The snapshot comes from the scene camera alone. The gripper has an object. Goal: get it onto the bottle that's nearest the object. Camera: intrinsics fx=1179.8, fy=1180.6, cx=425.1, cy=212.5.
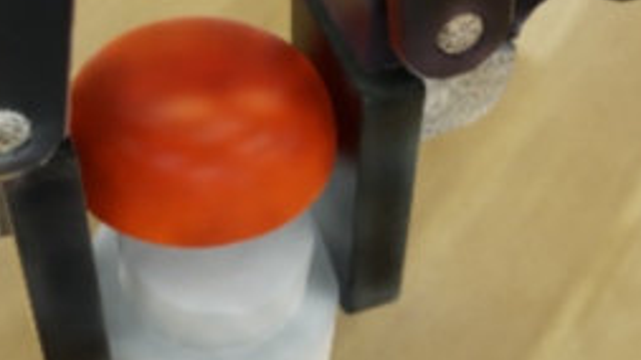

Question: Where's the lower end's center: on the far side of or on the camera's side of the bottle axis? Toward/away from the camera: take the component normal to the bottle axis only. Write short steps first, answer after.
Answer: Lower end at [201, 151], bottle at [217, 225]
Gap along the axis ≈ 5.7 mm
Pushed straight on, it lands at [199, 179]
Its miss has a component of 44.1 px away from the camera
Scale that way ≈ 7.42 px/mm
Offset = 44.1 / 7.42 = 5.9 mm
=> far side

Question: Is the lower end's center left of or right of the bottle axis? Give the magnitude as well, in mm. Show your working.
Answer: Lower end at [201, 151], bottle at [217, 225]
Gap along the axis ≈ 5.7 mm
Pushed straight on, it lands at [199, 179]
Its miss has a component of 21.1 px left
Scale that way ≈ 8.92 px/mm
Offset = 21.1 / 8.92 = 2.4 mm
=> 2.4 mm left

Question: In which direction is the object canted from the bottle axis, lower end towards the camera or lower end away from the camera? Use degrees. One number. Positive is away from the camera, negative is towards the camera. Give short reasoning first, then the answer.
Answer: If it were straight, the object would be seen about 35° from end-on
It's seen about 47° from end-on
Its rear end leans 47 - 35 = 12° away from the camera, so its lower end points towards the camera
=> -12

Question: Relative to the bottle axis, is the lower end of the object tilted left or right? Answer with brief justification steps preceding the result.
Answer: Lower end at [201, 151]
10 mm back along its center line: [196, 82]
If it were straight, that would be at [204, 96]
The difference has a component of 8.1 px left
At about 9.75 px/mm, that's 8.1 / 9.75 = 0.8 mm
Its rear end leans asin(0.8 / 10) = 5° that way, so its lower end points right
=> right
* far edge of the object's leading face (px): [209, 65]
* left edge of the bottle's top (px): [116, 218]
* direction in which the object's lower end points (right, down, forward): [-0.09, 0.69, 0.72]
